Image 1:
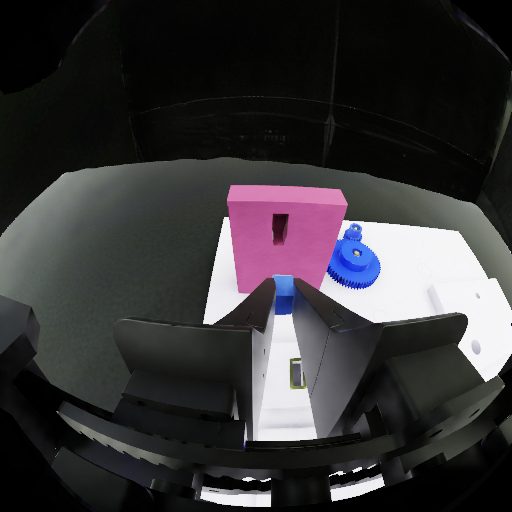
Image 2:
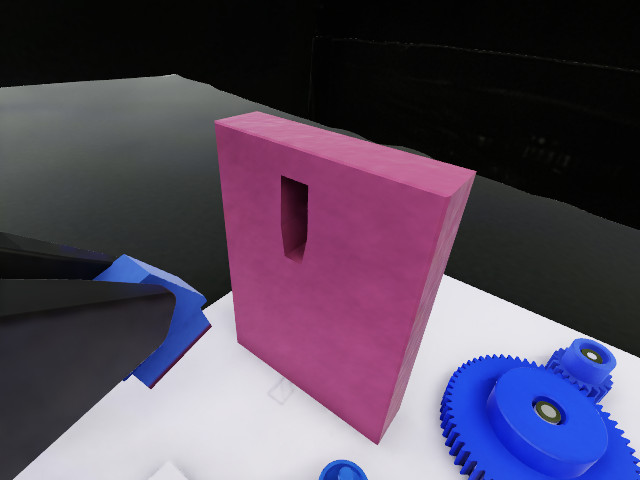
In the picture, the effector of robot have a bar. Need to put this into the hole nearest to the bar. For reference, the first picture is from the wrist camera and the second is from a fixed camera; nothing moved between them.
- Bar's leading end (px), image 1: (281, 274)
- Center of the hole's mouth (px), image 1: (279, 230)
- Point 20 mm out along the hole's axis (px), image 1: (280, 253)
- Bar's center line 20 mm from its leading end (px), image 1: (282, 310)
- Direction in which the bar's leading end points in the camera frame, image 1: [0.02, -0.90, 0.44]
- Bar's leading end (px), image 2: (190, 283)
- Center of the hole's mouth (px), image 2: (293, 223)
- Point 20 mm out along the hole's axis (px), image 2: (242, 253)
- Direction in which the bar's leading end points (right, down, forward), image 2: [0.58, -0.63, 0.51]
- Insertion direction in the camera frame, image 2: [0.60, -0.41, 0.69]
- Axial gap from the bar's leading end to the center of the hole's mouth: 35.1 mm
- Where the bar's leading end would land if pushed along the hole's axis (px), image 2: (293, 223)
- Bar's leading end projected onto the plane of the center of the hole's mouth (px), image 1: (279, 230)
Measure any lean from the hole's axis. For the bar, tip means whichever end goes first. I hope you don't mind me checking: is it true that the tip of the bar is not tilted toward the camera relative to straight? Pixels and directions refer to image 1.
No
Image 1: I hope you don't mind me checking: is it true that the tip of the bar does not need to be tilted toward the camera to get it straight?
Yes
